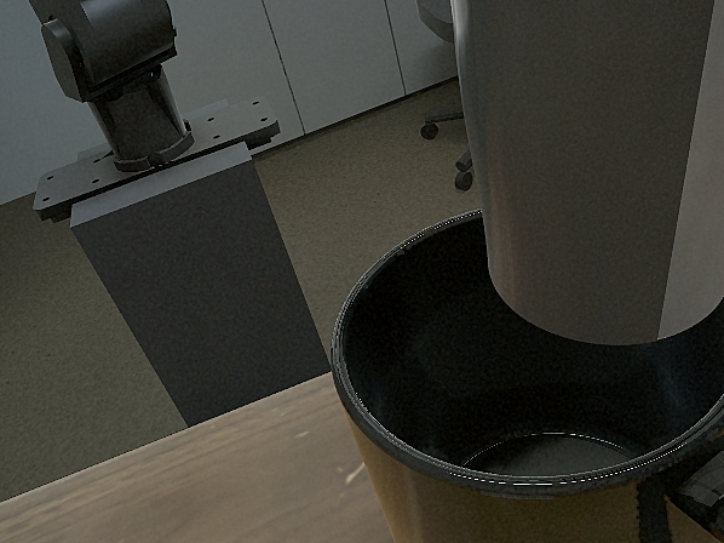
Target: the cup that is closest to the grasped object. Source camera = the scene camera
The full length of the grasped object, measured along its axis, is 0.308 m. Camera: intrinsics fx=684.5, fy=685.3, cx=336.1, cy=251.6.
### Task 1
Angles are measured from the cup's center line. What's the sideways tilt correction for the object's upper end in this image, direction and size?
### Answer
Left, 5°
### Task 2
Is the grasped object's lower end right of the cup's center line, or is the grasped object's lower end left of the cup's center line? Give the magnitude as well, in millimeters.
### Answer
right, 16.6 mm
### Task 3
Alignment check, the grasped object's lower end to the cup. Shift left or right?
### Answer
left
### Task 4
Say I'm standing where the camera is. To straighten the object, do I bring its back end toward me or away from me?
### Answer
Away
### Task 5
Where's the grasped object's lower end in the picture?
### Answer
[602, 262]
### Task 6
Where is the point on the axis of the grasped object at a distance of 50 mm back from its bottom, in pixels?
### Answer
[619, 32]
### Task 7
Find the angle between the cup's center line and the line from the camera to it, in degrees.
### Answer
47 deg
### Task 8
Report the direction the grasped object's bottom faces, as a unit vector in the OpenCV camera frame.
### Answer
[0.20, 0.74, 0.65]
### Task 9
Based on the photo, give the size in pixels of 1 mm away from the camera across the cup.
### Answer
3.0
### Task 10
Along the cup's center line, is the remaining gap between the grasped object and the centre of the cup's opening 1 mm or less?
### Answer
no
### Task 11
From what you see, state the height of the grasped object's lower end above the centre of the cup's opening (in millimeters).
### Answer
13.2 mm
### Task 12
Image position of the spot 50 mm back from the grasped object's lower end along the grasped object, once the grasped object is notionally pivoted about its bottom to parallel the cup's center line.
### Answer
[590, 25]
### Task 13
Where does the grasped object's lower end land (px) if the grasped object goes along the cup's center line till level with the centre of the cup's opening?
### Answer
[604, 309]
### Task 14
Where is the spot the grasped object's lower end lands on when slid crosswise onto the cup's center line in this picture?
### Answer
[519, 266]
